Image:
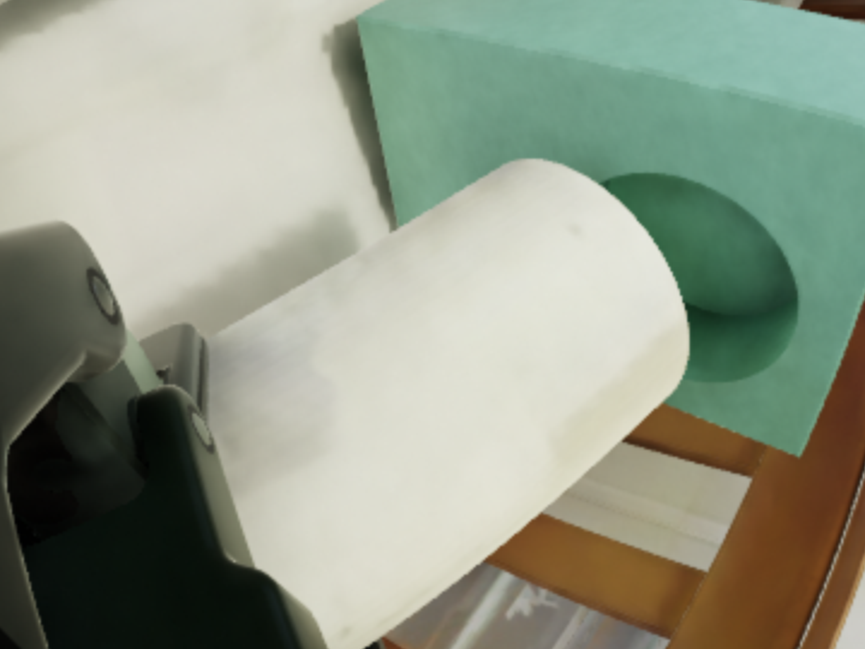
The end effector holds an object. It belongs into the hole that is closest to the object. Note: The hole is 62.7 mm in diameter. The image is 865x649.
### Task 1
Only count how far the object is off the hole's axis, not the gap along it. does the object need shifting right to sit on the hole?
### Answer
yes
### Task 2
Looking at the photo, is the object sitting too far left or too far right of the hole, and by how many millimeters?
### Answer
Too far left, 18.5 mm
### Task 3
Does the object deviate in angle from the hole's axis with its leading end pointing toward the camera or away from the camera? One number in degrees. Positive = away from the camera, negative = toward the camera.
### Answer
-5
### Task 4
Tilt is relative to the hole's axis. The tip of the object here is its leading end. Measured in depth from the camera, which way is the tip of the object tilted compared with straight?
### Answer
Toward the camera
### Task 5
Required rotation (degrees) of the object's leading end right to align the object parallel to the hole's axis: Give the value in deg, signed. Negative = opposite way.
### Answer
-13
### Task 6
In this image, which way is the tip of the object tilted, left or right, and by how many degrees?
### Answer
Right, 13 degrees
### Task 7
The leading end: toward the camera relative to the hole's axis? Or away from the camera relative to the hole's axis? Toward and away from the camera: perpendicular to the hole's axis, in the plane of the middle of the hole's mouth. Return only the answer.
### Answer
toward
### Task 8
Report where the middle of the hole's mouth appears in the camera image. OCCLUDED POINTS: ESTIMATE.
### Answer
[674, 287]
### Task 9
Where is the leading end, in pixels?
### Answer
[575, 287]
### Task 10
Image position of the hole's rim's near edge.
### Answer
[736, 202]
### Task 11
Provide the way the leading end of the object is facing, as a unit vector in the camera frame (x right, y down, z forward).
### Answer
[0.79, -0.44, 0.42]
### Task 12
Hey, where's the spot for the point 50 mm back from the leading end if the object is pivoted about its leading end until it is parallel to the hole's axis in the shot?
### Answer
[438, 454]
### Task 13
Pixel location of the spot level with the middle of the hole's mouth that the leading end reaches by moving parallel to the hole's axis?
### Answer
[617, 233]
